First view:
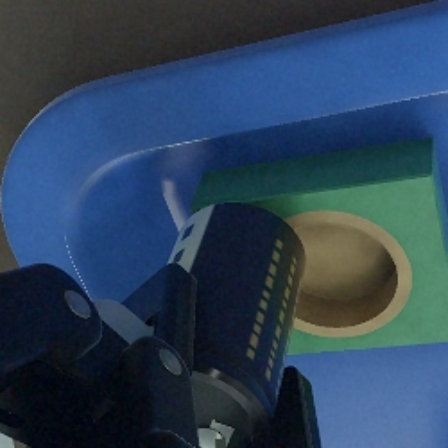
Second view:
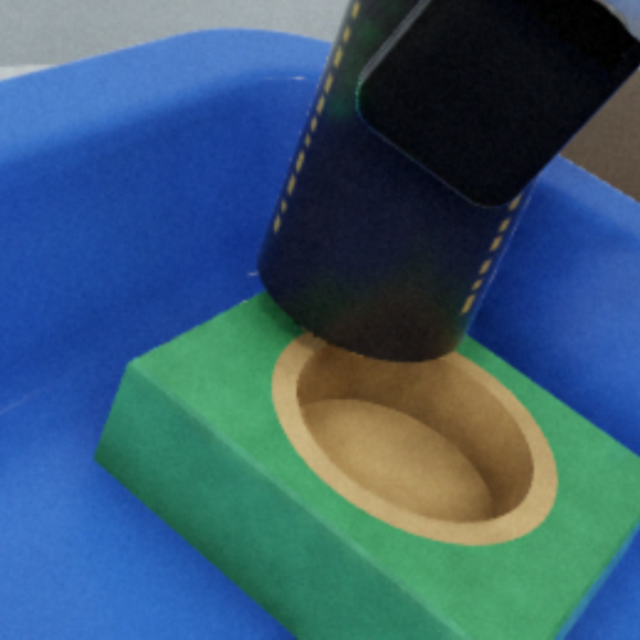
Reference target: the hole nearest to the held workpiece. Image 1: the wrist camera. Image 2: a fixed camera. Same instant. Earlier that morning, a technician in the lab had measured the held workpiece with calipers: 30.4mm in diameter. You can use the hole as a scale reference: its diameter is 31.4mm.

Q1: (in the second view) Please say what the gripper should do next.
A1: Shift the held workpiece 13.6 mm to the right and 16.7 mm toward the viewer. Then slide it straight in.
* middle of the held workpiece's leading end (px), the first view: (241, 253)
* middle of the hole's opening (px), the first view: (329, 277)
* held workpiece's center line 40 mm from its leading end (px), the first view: (203, 377)
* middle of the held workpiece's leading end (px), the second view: (361, 292)
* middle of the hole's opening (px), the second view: (416, 423)
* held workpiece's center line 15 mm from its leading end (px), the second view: (398, 202)
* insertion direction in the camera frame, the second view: [-0.34, 0.84, 0.41]
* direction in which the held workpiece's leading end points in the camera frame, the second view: [-0.32, 0.85, 0.42]
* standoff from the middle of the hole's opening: 3.1 mm
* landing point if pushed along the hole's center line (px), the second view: (353, 310)
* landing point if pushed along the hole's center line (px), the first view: (243, 245)

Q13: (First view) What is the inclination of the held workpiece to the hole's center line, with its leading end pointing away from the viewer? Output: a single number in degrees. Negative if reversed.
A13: -1
